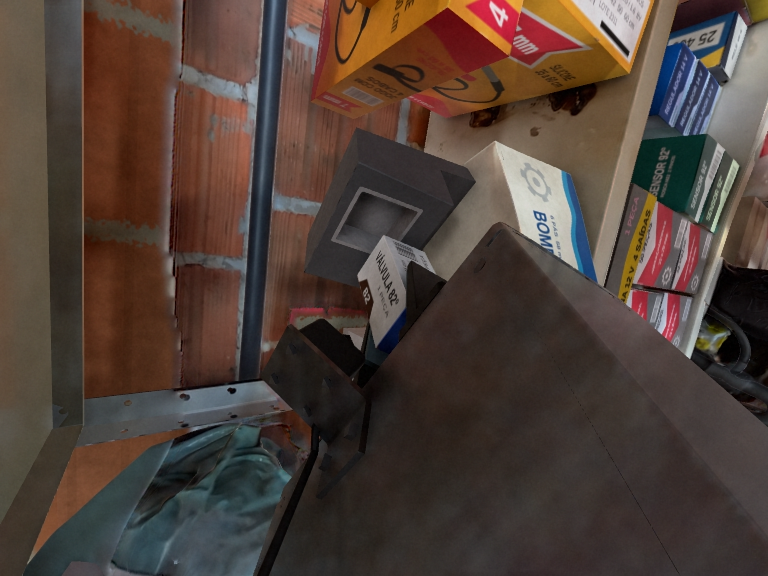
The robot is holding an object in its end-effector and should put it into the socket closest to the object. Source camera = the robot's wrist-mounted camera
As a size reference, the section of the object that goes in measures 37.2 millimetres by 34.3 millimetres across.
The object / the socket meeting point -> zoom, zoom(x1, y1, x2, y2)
zoom(290, 140, 520, 370)
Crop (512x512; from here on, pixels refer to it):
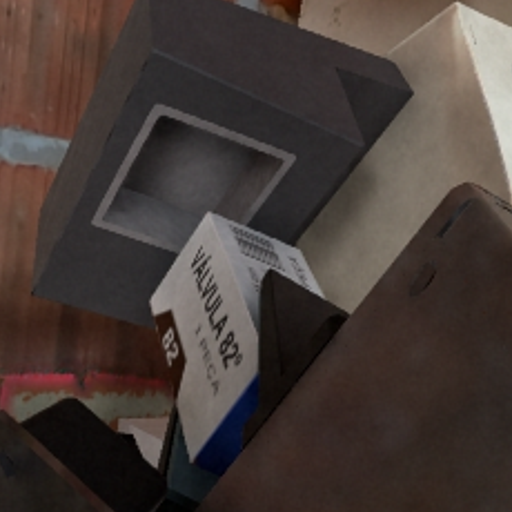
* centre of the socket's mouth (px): (191, 191)
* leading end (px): (224, 275)
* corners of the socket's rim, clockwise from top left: (161, 108), (284, 160), (214, 258), (101, 220)
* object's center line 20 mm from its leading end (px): (237, 312)
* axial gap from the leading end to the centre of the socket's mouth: 0.0079 m
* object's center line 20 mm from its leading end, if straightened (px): (231, 323)
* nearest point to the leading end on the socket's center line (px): (192, 208)
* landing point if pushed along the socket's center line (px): (222, 257)

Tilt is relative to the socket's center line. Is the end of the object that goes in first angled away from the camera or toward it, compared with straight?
away

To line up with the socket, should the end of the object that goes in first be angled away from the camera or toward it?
toward

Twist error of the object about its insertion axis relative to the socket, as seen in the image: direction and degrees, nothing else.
clockwise 5°

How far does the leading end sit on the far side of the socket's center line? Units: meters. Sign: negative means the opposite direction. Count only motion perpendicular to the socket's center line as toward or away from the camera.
0.0281

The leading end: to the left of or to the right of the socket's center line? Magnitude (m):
0.0069 m right
